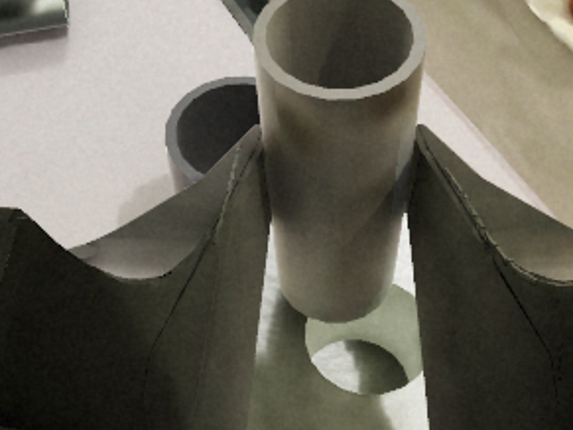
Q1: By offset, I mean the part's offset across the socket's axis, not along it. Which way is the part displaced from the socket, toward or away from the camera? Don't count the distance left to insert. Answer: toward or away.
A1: away
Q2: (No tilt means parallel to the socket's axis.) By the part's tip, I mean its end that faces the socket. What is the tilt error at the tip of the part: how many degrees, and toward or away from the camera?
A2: 2° away from the camera
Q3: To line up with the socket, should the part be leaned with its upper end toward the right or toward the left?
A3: Its upper end should be leaned toward the right.
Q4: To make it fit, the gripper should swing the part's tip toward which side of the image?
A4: Left
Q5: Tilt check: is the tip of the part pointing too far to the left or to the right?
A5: right
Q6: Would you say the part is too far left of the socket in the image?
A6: Yes
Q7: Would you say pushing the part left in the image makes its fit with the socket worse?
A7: Yes
